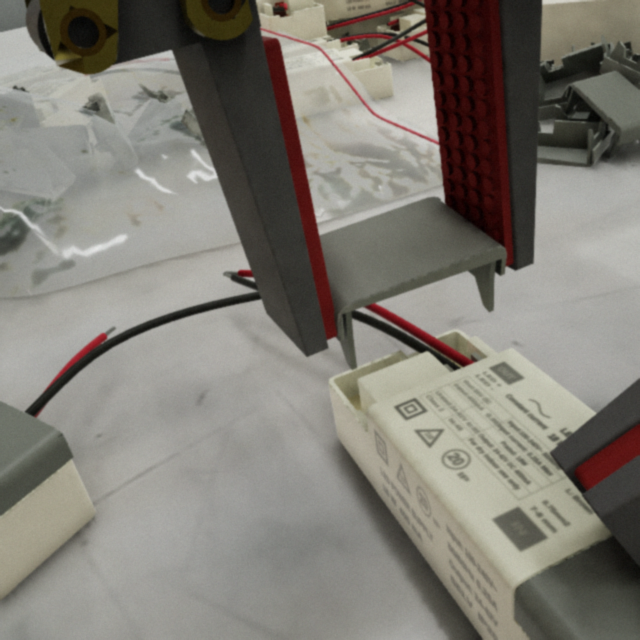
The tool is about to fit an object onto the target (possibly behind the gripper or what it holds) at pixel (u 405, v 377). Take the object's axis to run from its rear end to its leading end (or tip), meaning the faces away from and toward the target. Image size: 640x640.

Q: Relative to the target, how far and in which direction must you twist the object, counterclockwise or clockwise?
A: Twist it 2° clockwise.

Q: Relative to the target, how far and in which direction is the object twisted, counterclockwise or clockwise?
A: It's twisted 2° counterclockwise.

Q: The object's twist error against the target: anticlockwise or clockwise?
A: The twist error is anticlockwise.

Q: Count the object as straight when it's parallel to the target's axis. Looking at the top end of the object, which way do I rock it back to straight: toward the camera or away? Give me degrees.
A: Away from the camera, 7°

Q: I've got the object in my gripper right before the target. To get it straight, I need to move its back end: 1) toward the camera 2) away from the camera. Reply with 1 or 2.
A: 2

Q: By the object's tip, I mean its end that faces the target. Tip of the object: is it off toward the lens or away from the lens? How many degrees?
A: Away from the lens, 7°

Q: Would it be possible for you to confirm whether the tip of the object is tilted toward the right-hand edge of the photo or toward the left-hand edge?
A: It is tilted toward the left-hand edge.

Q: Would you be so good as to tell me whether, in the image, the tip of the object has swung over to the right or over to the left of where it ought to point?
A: It has swung 4° over to the left.
